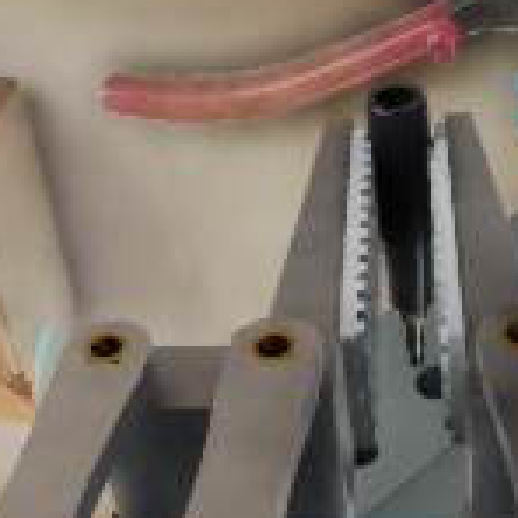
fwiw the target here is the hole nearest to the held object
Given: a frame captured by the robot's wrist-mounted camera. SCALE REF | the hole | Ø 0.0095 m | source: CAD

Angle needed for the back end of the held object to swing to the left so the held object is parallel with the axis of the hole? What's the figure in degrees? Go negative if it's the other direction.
0.3

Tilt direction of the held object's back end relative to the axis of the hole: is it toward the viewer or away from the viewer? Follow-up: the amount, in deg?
toward, 0.5 degrees
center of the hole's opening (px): x=439, y=382
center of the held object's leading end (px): x=416, y=365
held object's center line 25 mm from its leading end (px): x=409, y=270
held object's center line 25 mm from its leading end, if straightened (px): x=408, y=269
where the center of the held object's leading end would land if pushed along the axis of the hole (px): x=417, y=373
